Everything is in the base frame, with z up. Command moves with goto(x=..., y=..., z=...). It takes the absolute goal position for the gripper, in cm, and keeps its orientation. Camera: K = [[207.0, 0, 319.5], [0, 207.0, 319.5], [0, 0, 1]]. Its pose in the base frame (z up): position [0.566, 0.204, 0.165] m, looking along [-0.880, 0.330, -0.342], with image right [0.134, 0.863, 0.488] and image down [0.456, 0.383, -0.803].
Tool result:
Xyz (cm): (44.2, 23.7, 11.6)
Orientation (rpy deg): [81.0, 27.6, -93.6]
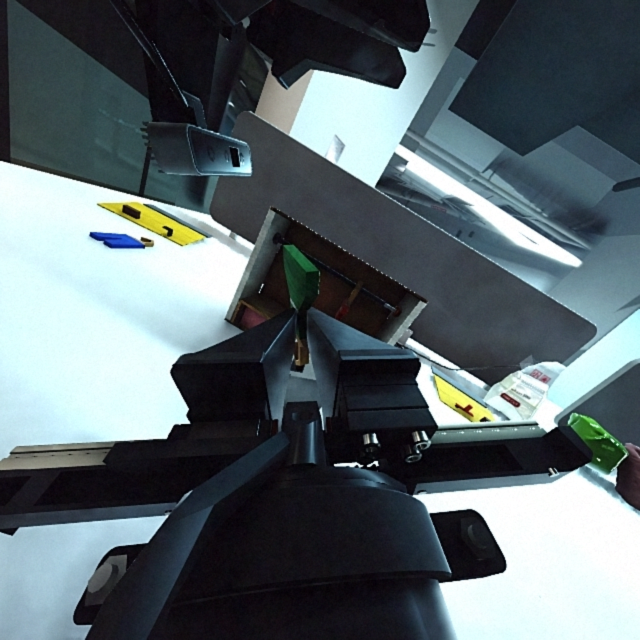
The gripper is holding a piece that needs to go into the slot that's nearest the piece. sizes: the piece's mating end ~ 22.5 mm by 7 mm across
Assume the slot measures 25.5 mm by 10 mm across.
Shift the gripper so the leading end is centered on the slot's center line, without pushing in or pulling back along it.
goto(x=43.1, y=23.7, z=11.8)
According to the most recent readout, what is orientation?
[81.0, 27.6, -93.6]
